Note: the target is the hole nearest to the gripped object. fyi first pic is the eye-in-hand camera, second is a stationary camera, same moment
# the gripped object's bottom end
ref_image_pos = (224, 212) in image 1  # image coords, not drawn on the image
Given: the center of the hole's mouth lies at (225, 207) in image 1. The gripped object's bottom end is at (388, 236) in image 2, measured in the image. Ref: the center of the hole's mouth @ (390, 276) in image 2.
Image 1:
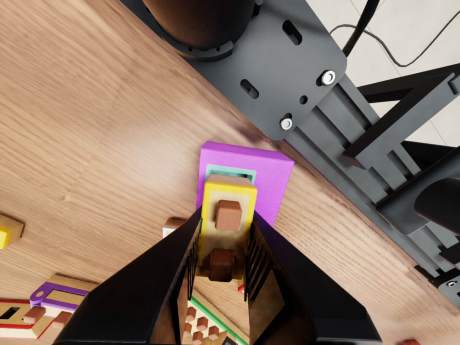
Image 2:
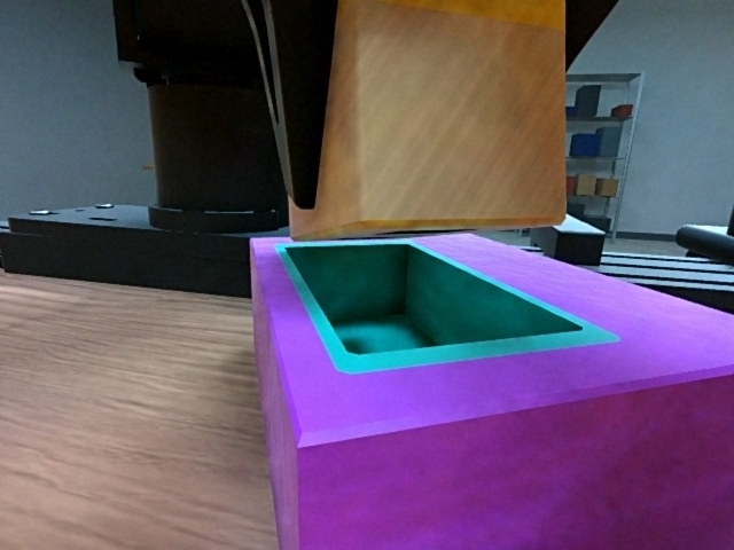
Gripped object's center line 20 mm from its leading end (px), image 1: (224, 225)
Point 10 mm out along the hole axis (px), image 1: (225, 214)
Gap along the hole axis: 8 mm
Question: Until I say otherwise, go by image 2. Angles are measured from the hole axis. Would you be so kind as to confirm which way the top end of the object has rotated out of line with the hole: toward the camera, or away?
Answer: Away
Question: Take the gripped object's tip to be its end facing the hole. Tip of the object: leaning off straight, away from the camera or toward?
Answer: Toward
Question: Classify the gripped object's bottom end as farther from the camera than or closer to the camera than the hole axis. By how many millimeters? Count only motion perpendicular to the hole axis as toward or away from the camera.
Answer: 0 mm
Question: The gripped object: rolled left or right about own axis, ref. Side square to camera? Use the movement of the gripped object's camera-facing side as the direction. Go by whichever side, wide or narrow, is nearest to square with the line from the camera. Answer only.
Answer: Right
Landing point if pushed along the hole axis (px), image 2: (387, 275)
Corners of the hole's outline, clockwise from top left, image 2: (283, 247), (407, 243), (588, 329), (349, 355)
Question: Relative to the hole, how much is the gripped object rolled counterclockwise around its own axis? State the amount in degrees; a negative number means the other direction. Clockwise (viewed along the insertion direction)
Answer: +1
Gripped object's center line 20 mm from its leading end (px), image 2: (385, 135)
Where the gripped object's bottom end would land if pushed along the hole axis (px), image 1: (224, 206)
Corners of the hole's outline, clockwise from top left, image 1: (209, 169), (253, 175), (238, 237), (202, 233)
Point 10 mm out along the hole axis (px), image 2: (393, 228)
